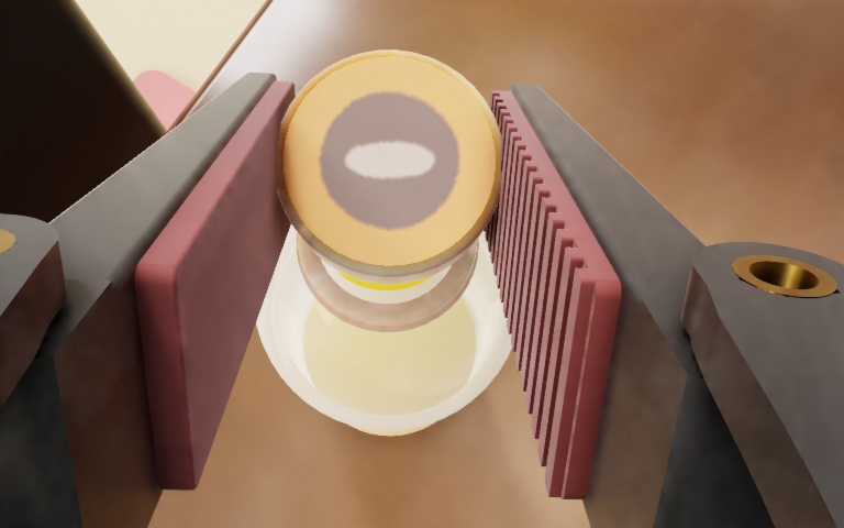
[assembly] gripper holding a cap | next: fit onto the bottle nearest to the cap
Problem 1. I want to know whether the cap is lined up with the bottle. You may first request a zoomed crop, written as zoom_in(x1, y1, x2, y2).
zoom_in(130, 20, 560, 450)
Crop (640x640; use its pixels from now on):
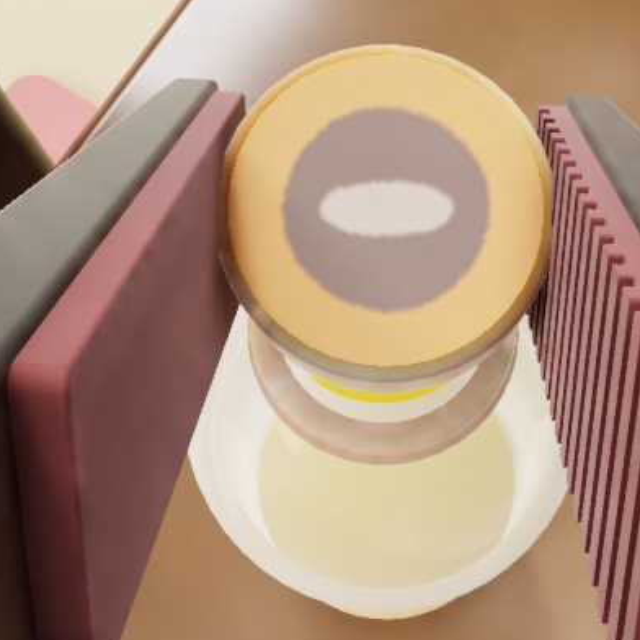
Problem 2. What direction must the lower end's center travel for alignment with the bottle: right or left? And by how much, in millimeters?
0 mm
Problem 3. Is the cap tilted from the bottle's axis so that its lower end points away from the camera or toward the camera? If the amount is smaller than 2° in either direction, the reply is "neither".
Away
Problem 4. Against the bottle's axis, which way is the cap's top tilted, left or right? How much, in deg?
0.1° left
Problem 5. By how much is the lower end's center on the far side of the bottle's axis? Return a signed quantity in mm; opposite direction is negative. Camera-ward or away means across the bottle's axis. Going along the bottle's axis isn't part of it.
2
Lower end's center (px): [387, 237]
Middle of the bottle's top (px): [383, 318]
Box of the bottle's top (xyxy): [250, 194, 515, 450]
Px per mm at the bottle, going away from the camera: 7.8
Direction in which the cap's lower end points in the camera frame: [-0.04, 0.09, 1.00]
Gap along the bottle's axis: 24 mm
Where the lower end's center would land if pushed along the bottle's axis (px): [387, 304]
